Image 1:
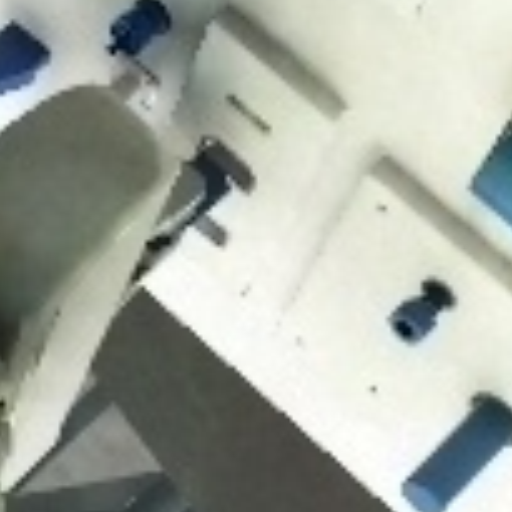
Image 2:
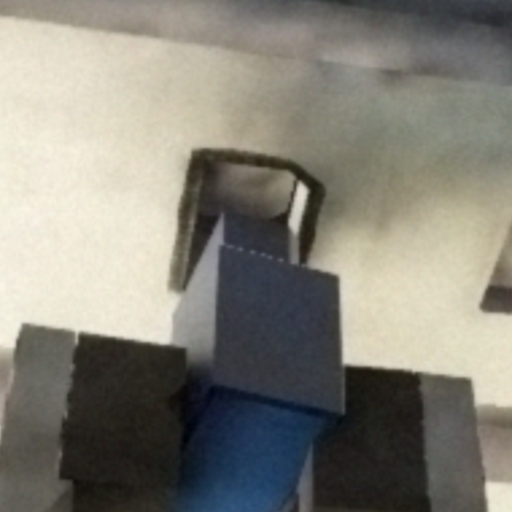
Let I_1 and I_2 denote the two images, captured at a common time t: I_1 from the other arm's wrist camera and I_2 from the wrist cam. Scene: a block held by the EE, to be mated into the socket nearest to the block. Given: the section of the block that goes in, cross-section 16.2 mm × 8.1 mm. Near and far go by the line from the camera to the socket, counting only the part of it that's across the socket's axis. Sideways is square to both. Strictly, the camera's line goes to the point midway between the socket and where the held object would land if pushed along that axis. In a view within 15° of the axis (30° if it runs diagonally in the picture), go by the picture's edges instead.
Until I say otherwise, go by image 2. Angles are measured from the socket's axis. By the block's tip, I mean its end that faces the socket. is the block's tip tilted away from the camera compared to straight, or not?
yes
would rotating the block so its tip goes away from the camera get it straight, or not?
no
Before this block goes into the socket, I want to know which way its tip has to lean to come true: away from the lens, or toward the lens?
Toward the lens
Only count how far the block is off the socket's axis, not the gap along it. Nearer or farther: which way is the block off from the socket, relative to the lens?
Nearer
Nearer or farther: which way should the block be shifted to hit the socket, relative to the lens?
Farther
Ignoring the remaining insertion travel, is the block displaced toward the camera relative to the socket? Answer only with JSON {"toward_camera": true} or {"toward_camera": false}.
{"toward_camera": true}
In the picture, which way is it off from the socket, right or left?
left
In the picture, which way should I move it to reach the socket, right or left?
right
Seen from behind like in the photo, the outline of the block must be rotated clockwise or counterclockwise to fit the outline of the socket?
counterclockwise
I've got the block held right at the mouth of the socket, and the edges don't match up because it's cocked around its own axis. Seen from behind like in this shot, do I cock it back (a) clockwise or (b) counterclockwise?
b
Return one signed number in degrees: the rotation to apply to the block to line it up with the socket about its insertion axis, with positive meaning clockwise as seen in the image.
-11.6
